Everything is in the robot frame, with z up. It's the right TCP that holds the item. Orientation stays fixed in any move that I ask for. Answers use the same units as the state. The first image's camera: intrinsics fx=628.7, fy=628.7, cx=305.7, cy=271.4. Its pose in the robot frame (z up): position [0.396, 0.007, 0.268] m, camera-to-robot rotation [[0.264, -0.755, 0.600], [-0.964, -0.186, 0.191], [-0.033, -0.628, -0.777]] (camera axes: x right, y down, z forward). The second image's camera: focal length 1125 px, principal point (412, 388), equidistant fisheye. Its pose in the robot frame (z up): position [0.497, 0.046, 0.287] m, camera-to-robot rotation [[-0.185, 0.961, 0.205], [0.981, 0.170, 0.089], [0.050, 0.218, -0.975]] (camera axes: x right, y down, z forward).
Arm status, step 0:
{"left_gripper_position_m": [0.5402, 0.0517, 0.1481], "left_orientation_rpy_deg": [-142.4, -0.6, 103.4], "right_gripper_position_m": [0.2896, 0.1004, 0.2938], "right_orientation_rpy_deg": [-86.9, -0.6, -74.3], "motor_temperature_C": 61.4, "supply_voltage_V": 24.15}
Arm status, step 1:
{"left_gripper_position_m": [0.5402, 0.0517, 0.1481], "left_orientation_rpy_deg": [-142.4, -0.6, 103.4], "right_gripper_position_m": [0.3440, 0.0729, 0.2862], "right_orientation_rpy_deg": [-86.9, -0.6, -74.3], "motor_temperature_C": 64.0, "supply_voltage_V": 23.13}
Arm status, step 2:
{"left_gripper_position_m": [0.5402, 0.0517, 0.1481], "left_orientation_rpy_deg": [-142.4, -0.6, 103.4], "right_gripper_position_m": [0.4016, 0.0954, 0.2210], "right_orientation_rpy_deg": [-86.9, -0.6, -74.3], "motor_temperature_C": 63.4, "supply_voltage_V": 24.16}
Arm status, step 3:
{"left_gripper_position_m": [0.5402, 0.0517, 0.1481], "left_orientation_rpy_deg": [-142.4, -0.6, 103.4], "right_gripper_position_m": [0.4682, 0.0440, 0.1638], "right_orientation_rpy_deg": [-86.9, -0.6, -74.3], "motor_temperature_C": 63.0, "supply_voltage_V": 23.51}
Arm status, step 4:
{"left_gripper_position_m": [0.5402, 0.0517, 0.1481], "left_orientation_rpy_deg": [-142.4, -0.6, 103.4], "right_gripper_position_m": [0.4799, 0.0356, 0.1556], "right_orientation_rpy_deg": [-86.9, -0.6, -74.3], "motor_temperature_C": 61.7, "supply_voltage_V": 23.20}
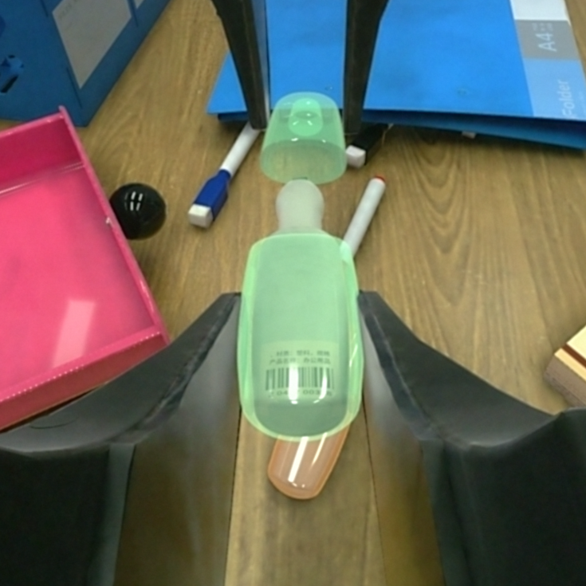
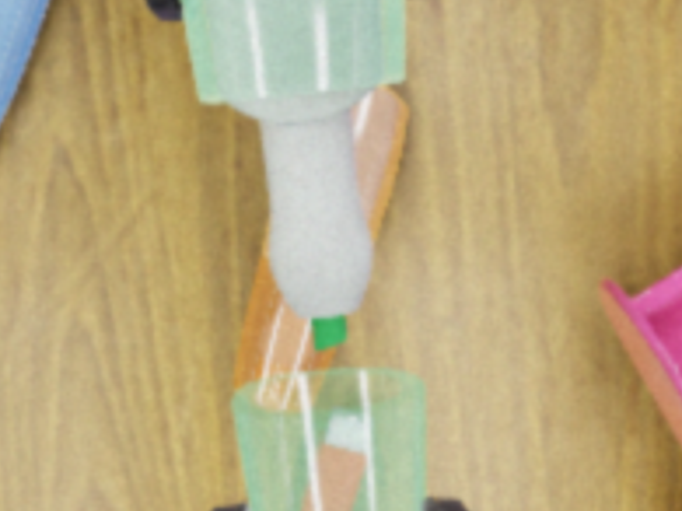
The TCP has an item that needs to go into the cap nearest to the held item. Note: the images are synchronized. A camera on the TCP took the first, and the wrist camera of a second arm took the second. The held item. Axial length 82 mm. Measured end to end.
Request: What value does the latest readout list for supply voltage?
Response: 23.20 V

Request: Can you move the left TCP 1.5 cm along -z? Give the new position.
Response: [0.5402, 0.0517, 0.1331]
